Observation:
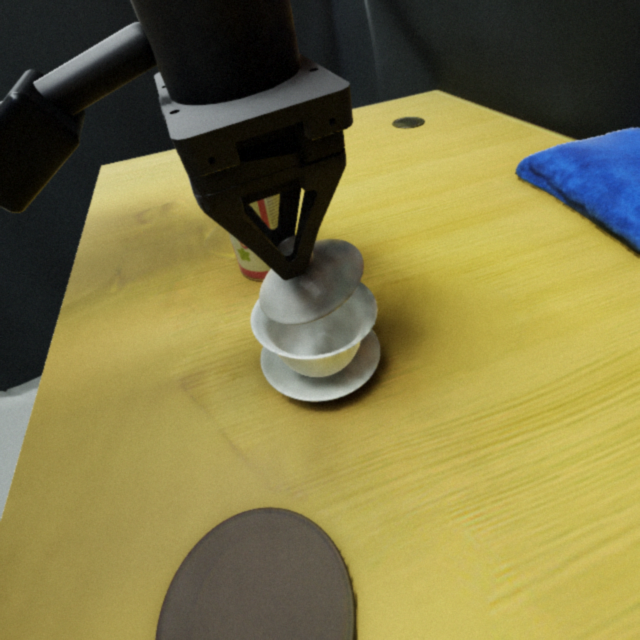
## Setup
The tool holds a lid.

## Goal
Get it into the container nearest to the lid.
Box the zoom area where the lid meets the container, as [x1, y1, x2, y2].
[230, 190, 430, 390]
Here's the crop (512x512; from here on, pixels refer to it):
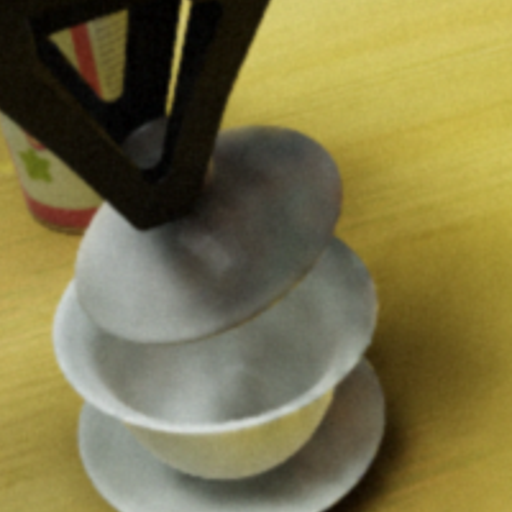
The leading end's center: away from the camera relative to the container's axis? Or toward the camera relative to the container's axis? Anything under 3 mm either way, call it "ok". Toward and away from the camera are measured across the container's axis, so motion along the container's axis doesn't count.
Away
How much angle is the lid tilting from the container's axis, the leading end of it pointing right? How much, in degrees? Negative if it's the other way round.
17
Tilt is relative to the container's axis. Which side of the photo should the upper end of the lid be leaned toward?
The right.
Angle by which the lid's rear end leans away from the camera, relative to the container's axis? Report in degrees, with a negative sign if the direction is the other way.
-4
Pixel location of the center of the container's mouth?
x=213, y=307
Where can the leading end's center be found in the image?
x=205, y=231
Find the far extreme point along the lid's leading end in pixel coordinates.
x=189, y=146
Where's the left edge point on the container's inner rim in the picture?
x=62, y=331
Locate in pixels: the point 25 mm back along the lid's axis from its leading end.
x=163, y=161
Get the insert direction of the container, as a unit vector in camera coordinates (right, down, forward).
[0.11, 0.72, 0.69]
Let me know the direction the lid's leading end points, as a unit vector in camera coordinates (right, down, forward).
[0.38, 0.60, 0.70]
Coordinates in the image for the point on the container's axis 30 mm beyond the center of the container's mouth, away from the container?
x=199, y=218
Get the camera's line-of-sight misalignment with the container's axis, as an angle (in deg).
48°
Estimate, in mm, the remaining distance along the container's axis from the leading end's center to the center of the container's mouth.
22.3 mm
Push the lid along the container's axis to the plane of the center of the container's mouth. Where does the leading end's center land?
x=215, y=295
